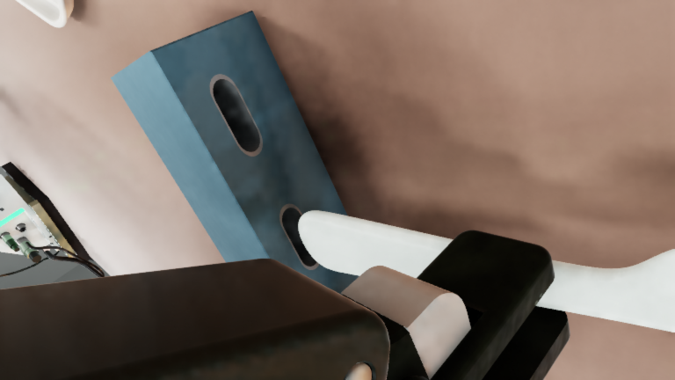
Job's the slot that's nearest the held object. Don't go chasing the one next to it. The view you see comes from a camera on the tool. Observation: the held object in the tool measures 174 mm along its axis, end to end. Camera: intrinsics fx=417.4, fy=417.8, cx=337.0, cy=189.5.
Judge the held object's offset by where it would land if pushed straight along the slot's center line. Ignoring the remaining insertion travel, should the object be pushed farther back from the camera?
Yes.

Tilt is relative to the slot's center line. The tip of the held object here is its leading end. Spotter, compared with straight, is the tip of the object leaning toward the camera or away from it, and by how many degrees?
Toward the camera, 4°

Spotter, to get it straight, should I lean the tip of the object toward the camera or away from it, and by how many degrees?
Away from the camera, 4°
